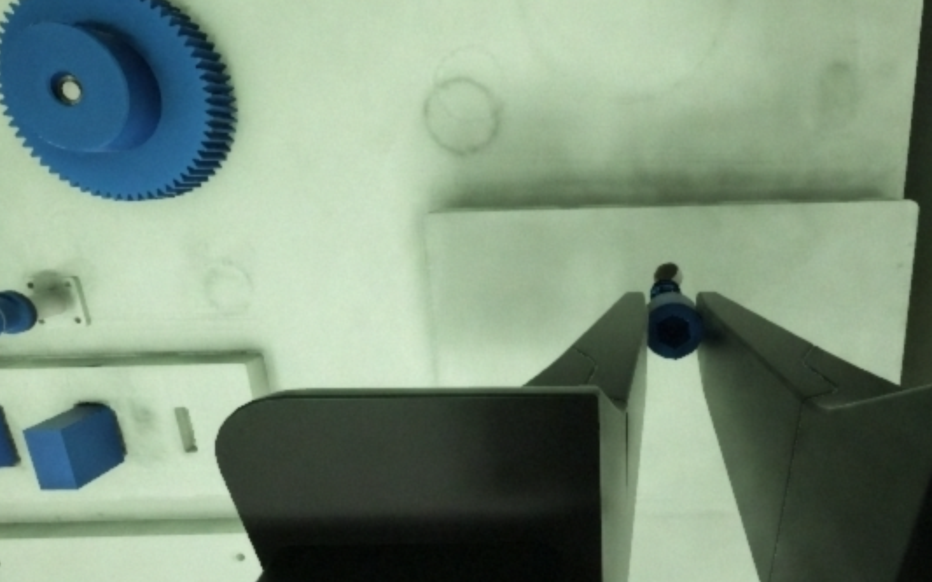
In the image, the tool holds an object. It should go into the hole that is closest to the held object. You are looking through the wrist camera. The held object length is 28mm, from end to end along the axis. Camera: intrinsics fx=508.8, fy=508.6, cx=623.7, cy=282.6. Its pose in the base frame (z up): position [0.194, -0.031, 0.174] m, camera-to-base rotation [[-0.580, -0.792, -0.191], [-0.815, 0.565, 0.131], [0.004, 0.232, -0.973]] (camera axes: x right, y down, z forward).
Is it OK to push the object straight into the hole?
Not yet. Shift the object 3.3 mm to the right and 2.1 mm toward the bottom of the picture. Then guide it straight in.
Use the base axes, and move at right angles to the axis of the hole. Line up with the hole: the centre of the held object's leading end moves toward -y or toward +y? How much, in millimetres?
-y, 1.5 mm
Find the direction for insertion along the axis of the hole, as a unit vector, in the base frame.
[0.00, 0.00, -1.00]
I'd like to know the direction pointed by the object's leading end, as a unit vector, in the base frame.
[0.01, -0.04, -1.00]
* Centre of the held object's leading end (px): (665, 293)
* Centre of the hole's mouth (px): (668, 277)
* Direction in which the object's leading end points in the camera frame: [0.02, -0.26, 0.96]
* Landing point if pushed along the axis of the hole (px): (657, 270)
